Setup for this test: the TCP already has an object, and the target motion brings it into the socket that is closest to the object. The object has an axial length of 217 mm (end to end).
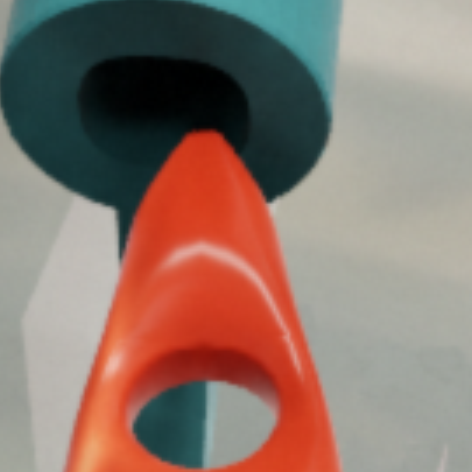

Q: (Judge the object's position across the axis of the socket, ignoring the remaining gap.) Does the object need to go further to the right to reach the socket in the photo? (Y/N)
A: N

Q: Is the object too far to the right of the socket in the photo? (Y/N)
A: Y

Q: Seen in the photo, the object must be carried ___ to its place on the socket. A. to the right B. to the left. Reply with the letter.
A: B

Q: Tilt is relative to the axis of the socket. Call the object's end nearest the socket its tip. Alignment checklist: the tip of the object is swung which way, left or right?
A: left

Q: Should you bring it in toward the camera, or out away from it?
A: In toward the camera

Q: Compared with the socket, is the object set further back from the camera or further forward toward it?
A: Further back

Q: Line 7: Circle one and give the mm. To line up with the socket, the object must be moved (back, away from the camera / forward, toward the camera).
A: Forward, toward the camera, 2.2 mm
